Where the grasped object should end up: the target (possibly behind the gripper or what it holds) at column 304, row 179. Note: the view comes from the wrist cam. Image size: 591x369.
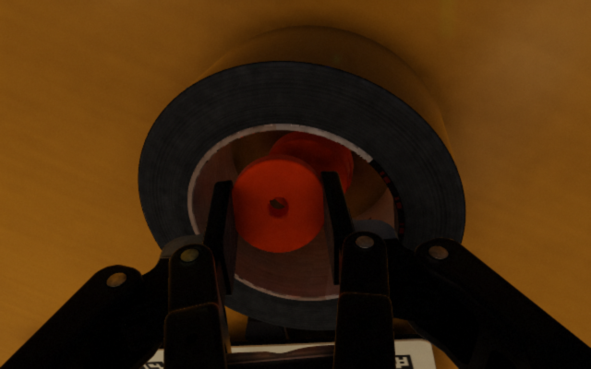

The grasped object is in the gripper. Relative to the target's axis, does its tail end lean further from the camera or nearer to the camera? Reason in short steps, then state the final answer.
If it were straight, the grasped object would be seen about 37° from end-on
It's seen about 18° from end-on
Its tail end leans 37 - 18 = 19° nearer to the camera, so its leading end points further from the camera
=> nearer
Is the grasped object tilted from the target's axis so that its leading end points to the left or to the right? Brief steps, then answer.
Leading end at (278, 199)
10 mm back along its center line: (278, 208)
If it were straight, that would be at (273, 215)
The difference has a component of 3.1 px to the right
At about 2.75 px/mm, that's 3.1 / 2.75 = 1.1 mm
Its tail end leans asin(1.1 / 10) = 6° that way, so its leading end points to the left
=> left
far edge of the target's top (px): (293, 211)
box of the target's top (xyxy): [262, 140, 347, 213]
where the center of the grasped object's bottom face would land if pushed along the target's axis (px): (287, 177)
